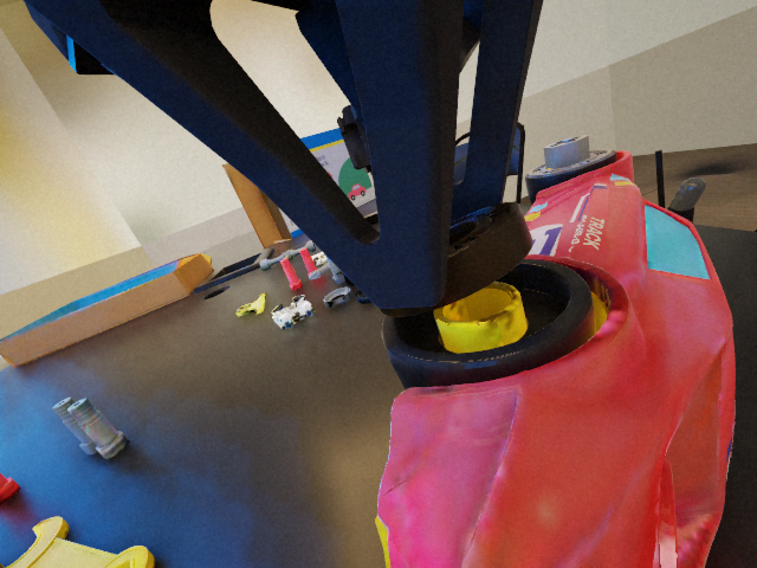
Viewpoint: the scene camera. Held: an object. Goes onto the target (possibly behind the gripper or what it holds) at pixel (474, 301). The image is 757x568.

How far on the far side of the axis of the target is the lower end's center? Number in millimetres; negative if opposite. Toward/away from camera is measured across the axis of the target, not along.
4.1

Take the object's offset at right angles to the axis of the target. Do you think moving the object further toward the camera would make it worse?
No

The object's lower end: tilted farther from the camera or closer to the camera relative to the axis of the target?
Closer

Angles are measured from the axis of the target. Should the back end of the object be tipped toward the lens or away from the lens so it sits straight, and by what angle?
Toward the lens, 6°

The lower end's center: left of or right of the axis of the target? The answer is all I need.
Left

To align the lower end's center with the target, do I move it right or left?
Right

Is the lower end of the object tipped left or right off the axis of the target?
Right

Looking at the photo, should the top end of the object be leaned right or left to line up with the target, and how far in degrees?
Right, 10°
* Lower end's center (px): (450, 273)
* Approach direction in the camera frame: [0.34, 0.88, 0.34]
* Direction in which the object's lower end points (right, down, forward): [0.48, 0.85, 0.20]
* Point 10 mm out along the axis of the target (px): (463, 262)
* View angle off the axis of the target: 62°
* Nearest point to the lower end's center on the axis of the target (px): (467, 275)
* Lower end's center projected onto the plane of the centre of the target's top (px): (458, 297)
